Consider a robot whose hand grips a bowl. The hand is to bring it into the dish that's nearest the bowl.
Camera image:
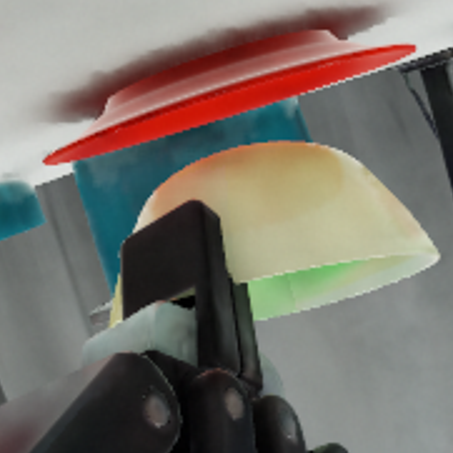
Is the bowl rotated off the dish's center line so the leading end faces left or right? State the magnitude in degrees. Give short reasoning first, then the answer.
Leading end at [245, 165]
30 mm back along its center line: [270, 278]
If it were straight, that would be at [280, 274]
The difference has a component of 10.2 px left
At about 3.92 px/mm, that's 10.2 / 3.92 = 2.6 mm
Its rear end leans asin(2.6 / 30) = 5° that way, so its leading end points right
=> right, 5 deg
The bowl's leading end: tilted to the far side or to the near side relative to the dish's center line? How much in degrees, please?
far side, 22 deg
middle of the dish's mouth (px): [225, 107]
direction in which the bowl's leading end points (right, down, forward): [-0.21, -0.94, 0.26]
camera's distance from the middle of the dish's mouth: 16.7 cm
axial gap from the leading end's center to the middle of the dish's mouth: 15.8 mm
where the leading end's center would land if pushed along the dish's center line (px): [227, 107]
